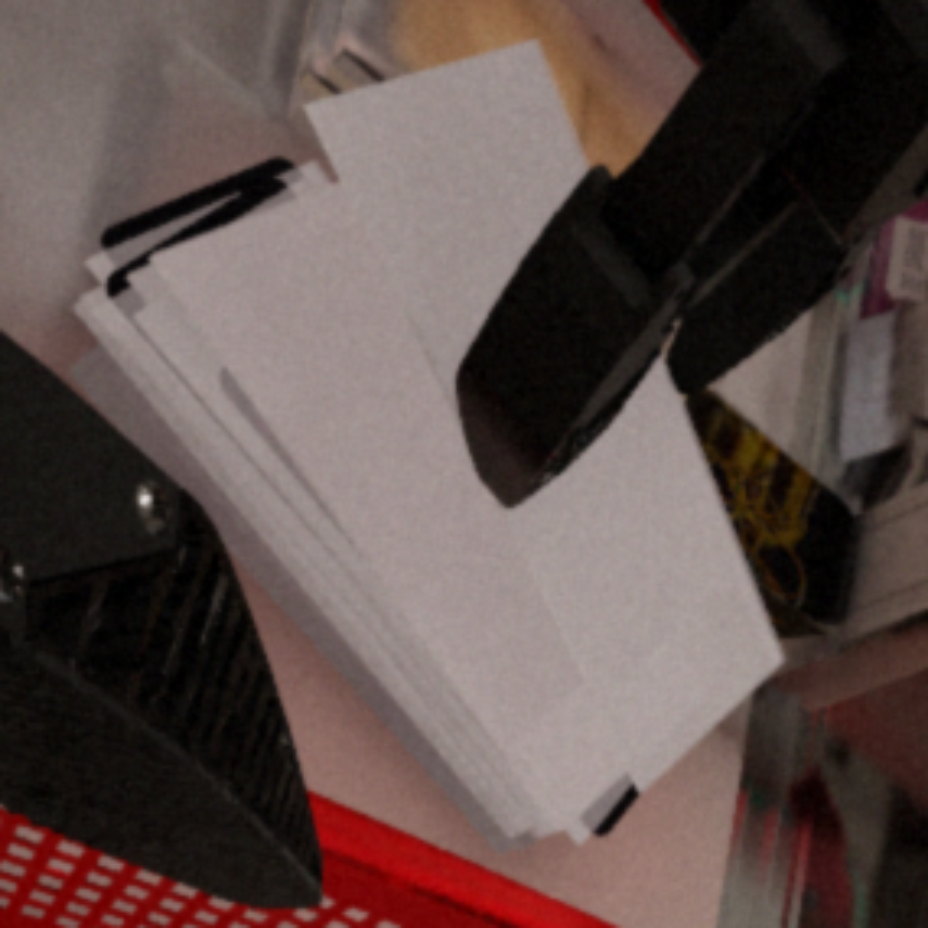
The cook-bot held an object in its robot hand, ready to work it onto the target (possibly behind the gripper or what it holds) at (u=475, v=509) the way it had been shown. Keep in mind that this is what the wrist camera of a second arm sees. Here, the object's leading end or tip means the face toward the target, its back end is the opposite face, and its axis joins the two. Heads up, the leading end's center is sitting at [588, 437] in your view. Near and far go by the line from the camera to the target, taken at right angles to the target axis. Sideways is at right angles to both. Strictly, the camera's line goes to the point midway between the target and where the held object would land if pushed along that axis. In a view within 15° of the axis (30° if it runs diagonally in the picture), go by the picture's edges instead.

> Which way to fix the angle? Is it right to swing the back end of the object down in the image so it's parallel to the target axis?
no
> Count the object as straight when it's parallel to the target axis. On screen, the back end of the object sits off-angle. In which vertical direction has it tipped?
Down
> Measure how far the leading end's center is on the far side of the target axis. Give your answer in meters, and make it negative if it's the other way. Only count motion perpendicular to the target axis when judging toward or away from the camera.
0.0061
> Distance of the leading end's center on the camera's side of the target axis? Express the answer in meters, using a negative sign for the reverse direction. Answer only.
-0.0061
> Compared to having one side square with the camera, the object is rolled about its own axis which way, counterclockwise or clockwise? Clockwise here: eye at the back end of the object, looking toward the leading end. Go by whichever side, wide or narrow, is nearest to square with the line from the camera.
counterclockwise
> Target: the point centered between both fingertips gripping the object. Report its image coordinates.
[569, 465]
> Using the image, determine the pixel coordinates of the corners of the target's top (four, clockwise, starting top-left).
[149, 252], [381, 163], [712, 695], [563, 833]
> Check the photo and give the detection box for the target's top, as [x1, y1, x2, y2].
[149, 163, 712, 833]
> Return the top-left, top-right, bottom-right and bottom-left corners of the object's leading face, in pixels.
[303, 105], [533, 40], [781, 661], [638, 793]
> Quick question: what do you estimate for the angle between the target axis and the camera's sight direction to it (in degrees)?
42
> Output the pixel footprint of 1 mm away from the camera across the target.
2.5
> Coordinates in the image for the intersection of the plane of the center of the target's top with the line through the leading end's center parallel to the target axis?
[489, 503]
